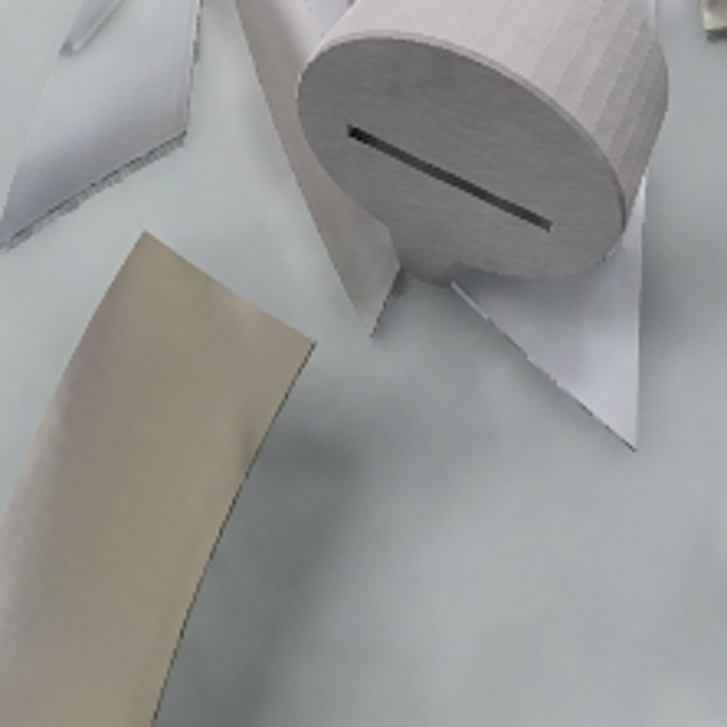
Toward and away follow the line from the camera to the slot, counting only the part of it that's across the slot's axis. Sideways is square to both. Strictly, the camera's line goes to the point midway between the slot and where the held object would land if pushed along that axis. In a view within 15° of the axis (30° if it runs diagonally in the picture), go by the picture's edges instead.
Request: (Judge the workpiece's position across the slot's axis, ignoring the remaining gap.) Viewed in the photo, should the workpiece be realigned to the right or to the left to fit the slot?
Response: Right

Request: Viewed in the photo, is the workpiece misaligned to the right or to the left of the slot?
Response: Left

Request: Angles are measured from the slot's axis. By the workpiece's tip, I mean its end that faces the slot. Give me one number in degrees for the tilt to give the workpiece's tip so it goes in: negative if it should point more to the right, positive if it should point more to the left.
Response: +2°

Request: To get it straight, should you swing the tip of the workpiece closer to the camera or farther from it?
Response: farther

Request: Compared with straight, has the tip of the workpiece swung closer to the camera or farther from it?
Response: closer
